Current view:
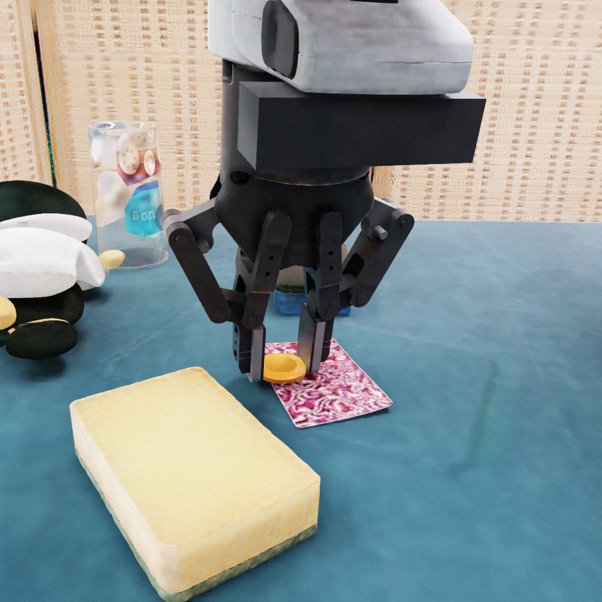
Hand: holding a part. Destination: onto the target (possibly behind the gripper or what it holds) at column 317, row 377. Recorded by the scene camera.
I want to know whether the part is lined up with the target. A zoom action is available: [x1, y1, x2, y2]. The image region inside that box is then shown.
[130, 280, 450, 600]
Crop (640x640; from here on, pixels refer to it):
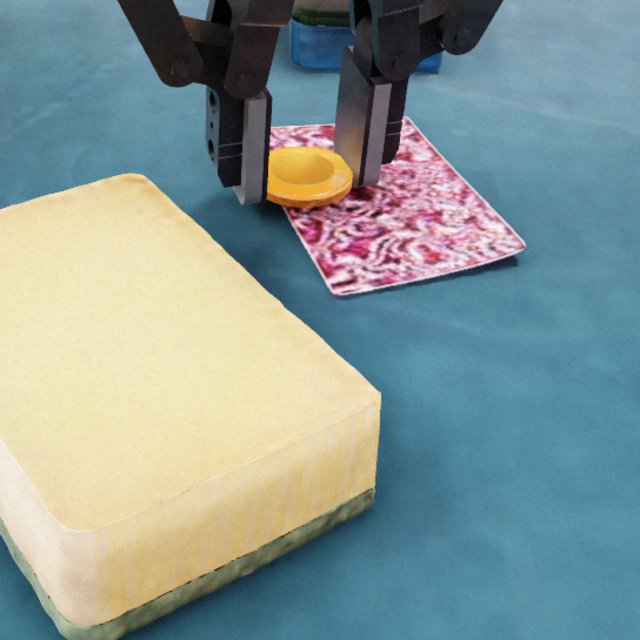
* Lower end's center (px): (302, 184)
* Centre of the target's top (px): (374, 194)
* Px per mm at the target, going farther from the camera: 1.7
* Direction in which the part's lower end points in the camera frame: [-0.04, 0.91, 0.41]
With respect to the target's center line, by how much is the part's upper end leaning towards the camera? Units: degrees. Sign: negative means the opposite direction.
0.1
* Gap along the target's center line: 2.9 mm
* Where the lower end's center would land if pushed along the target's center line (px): (301, 192)
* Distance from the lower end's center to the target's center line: 21.5 mm
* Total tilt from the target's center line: 0.8°
